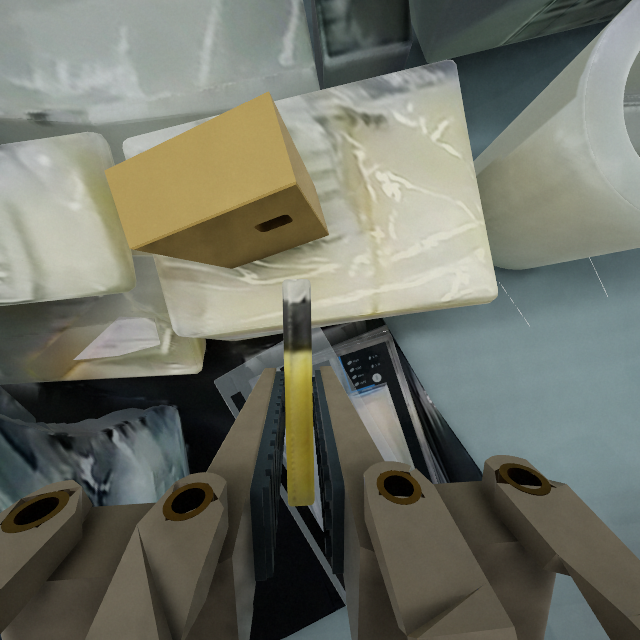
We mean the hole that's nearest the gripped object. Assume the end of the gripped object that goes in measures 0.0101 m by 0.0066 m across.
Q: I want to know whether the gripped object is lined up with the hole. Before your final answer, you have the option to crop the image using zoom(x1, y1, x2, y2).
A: zoom(190, 190, 450, 450)
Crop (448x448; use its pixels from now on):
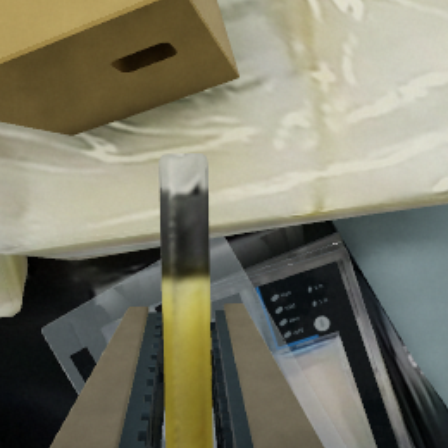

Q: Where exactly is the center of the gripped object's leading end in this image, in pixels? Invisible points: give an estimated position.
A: (183, 154)

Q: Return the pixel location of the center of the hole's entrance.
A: (144, 58)

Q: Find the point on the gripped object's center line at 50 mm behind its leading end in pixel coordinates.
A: (188, 389)

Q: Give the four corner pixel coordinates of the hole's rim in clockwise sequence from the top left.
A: (107, 63), (166, 40), (180, 53), (125, 74)

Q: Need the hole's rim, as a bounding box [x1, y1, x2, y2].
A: [107, 40, 180, 74]

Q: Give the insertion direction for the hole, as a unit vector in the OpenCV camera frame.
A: [-0.29, -0.96, -0.04]

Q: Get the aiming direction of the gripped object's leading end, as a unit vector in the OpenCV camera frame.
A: [-0.02, -1.00, -0.07]

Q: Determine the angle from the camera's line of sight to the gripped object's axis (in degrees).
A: 86 degrees

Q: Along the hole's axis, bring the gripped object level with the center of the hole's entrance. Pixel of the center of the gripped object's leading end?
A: (152, 51)

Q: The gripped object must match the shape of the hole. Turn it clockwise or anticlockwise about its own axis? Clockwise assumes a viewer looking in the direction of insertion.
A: anticlockwise

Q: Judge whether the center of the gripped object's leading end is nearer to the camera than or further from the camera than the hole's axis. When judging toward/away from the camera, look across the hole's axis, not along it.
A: nearer

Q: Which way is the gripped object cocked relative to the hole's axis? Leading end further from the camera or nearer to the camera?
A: nearer

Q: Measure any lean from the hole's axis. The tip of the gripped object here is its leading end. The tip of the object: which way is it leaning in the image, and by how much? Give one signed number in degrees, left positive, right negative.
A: -16°

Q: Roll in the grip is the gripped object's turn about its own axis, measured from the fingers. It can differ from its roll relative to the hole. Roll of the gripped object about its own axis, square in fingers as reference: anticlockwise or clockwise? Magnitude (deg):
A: anticlockwise, 1 degree
